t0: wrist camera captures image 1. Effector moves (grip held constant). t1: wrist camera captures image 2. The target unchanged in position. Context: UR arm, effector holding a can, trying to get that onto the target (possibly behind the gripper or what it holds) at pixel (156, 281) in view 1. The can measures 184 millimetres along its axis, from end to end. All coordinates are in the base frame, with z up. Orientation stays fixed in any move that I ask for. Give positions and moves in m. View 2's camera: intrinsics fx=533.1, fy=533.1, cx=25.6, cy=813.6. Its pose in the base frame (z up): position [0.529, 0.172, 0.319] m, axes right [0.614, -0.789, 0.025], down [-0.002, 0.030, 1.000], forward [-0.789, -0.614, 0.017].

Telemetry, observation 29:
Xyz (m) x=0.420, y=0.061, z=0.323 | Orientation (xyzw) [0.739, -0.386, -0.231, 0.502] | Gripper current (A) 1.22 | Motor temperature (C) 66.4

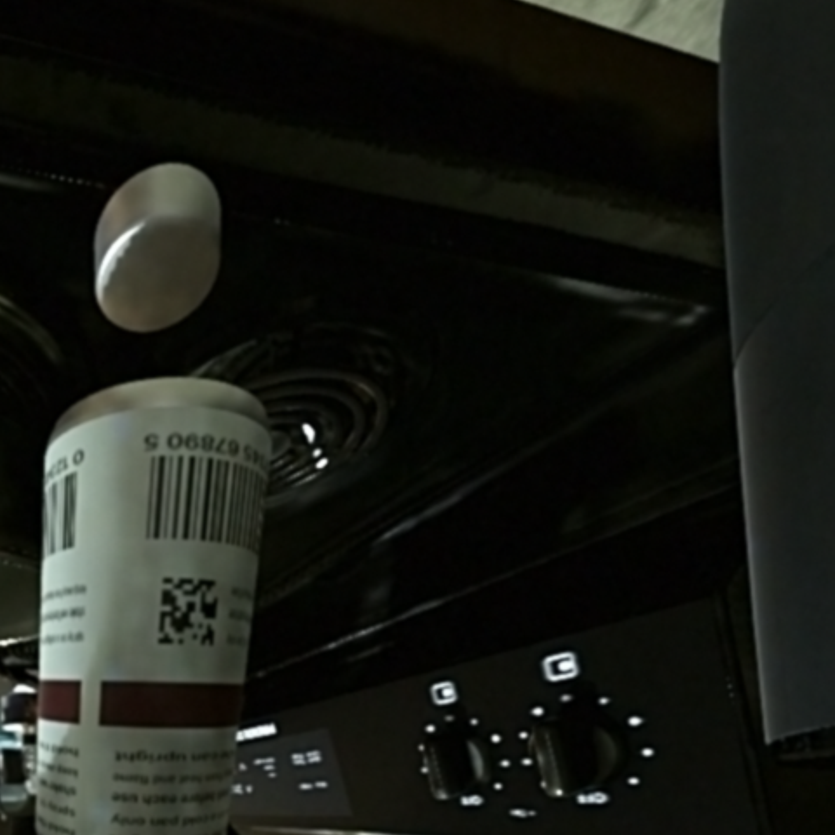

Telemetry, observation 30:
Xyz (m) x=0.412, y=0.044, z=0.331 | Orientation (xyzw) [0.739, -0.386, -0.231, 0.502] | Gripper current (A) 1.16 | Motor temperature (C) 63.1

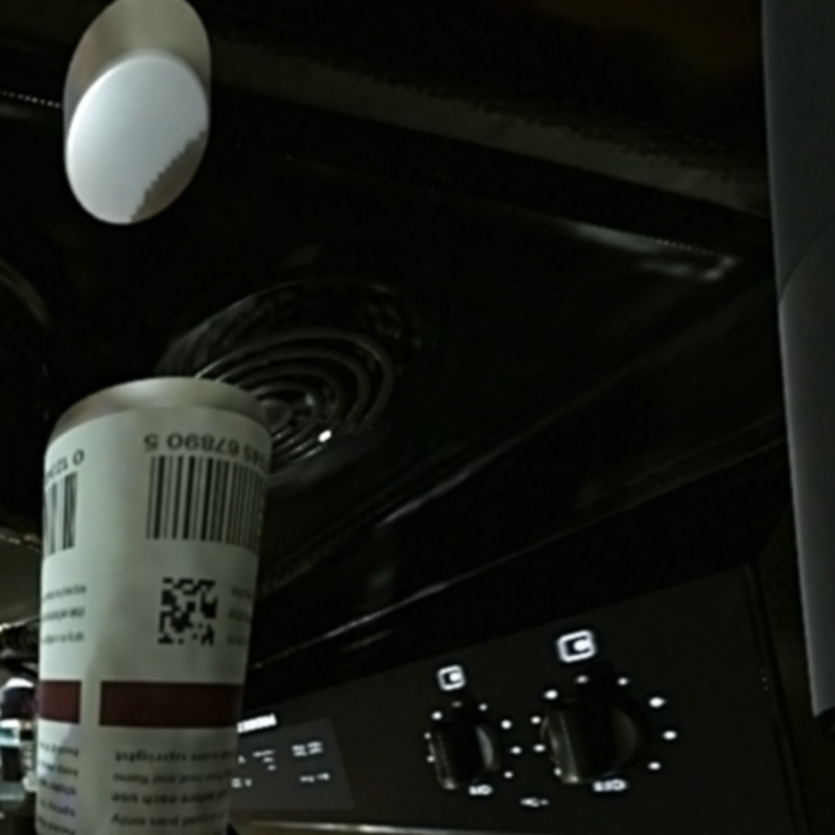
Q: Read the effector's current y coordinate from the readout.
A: 0.044

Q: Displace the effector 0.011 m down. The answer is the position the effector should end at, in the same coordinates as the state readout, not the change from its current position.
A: x=0.412, y=0.044, z=0.320
